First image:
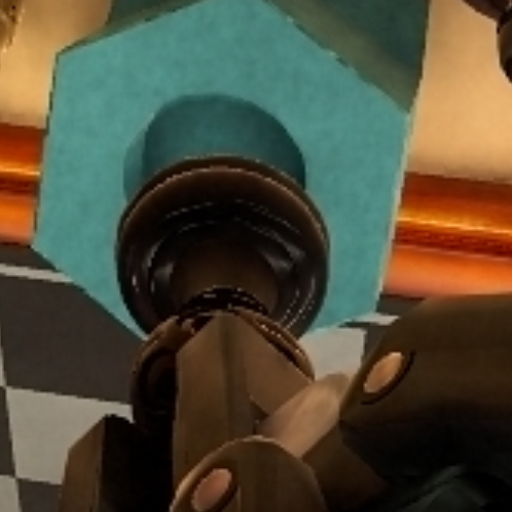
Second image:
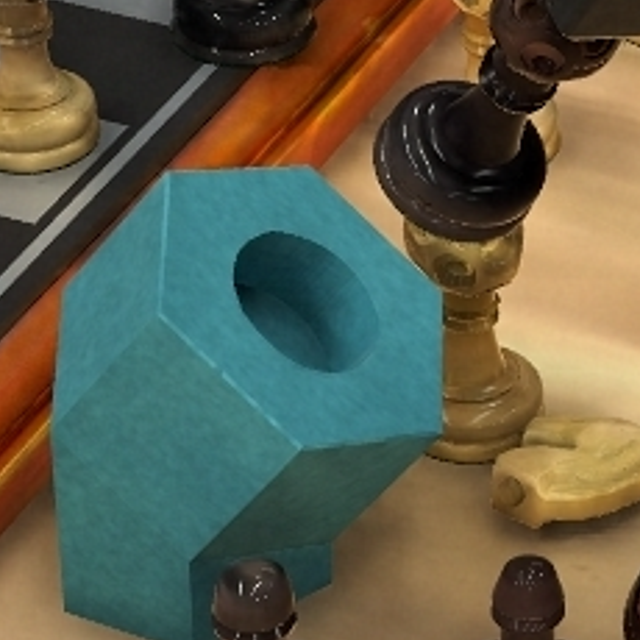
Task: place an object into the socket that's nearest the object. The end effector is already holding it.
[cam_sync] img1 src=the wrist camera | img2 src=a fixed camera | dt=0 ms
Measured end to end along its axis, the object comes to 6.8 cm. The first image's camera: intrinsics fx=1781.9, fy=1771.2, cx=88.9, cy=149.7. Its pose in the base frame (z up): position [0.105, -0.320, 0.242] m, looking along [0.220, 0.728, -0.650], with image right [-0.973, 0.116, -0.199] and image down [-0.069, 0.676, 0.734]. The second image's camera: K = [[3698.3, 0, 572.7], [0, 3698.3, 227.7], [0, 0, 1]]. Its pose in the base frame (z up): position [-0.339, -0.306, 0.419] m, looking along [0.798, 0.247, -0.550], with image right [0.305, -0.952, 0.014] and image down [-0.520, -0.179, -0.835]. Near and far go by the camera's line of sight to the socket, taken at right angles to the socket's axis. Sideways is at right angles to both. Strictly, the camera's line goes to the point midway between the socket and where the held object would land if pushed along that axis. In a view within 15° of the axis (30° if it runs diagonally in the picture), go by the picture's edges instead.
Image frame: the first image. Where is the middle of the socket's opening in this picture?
(213, 183)

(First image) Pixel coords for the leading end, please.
(221, 250)

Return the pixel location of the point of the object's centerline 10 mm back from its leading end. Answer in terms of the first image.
(222, 281)

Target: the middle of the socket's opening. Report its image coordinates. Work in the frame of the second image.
(306, 301)

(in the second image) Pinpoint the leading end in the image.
(451, 174)

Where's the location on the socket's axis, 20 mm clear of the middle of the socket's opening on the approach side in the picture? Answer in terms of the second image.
(369, 235)

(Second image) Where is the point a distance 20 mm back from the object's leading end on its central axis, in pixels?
(498, 102)

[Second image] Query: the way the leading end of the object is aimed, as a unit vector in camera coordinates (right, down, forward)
[-0.40, 0.56, 0.73]

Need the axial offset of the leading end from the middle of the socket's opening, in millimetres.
47.7

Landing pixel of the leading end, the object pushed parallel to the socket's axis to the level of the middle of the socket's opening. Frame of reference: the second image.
(295, 336)

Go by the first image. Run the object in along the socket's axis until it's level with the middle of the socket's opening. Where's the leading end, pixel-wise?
(269, 176)

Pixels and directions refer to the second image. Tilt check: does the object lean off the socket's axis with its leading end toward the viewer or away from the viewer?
away

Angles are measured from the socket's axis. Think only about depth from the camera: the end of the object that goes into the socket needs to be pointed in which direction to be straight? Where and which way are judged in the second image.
Toward the camera

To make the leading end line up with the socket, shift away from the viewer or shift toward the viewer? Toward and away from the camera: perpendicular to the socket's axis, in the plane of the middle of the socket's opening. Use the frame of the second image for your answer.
away

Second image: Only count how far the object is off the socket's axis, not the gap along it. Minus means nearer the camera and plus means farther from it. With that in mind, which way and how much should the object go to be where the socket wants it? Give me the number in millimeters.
+8.7 mm

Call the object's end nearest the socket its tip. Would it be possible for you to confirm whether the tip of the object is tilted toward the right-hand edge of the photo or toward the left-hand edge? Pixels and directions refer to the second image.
It is tilted toward the right-hand edge.
